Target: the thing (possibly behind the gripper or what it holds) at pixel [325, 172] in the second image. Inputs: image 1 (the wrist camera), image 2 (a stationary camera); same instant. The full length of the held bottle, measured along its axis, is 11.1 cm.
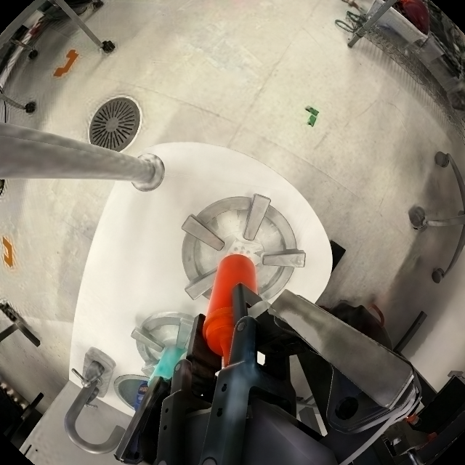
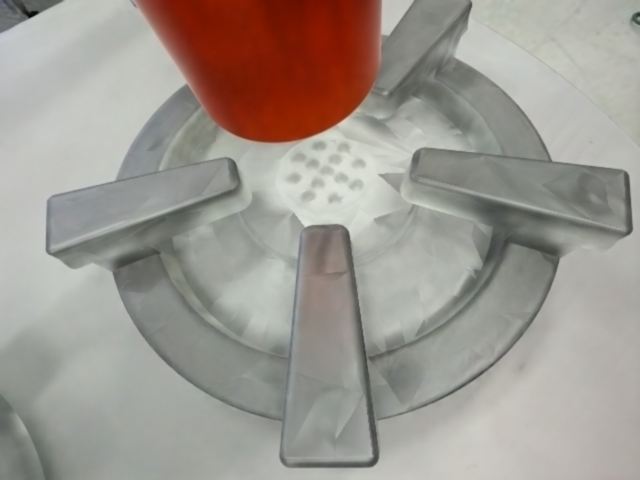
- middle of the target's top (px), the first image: (240, 257)
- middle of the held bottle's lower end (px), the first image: (236, 271)
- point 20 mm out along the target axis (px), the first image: (240, 263)
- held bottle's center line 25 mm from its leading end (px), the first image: (236, 284)
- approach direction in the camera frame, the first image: [-0.01, -0.18, 0.98]
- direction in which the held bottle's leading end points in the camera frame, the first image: [0.03, -0.29, 0.96]
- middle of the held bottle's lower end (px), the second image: (287, 68)
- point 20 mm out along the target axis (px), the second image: (320, 122)
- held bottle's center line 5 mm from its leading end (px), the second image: (281, 45)
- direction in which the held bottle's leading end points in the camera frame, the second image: [0.14, 0.32, 0.94]
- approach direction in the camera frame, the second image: [0.07, 0.41, 0.91]
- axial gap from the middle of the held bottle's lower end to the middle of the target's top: 35.7 mm
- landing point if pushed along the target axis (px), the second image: (306, 175)
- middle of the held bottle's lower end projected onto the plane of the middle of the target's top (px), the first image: (235, 259)
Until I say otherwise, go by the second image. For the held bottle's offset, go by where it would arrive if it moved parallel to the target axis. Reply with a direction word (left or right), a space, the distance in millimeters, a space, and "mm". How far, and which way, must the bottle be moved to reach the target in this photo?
right 5.4 mm
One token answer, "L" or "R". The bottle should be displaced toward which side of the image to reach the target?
R
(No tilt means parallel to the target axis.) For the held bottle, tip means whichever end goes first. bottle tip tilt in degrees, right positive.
4.4
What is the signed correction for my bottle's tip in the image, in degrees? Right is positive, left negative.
-4.4°
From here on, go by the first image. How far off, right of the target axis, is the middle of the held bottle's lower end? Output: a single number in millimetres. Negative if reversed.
-5.1
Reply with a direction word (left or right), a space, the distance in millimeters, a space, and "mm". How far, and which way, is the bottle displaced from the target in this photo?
left 5.1 mm
